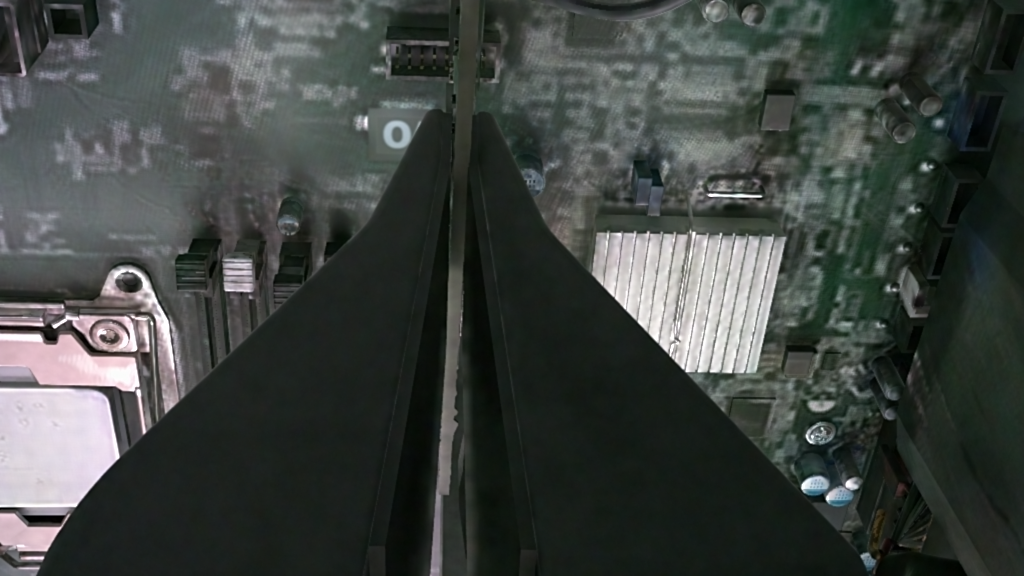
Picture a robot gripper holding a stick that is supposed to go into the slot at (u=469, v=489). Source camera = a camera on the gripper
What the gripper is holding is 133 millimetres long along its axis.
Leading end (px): [444, 410]
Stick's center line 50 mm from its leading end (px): [454, 212]
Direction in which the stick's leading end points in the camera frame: [-0.07, 0.60, 0.79]
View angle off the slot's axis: 46°
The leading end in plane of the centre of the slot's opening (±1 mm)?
No
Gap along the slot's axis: 16.1 mm
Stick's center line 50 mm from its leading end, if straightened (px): [454, 137]
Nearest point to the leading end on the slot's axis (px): [473, 417]
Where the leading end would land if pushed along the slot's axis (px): [442, 482]
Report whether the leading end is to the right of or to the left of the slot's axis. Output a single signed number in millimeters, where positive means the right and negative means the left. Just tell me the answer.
-4.8
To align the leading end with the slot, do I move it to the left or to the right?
Right
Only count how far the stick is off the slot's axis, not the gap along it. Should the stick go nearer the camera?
Yes
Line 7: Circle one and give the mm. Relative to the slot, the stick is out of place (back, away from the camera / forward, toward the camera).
Back, away from the camera, 1.5 mm
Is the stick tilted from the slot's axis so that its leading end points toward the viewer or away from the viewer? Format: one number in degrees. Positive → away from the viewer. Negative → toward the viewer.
19
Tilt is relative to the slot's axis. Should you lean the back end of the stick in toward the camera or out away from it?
away
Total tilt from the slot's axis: 19°
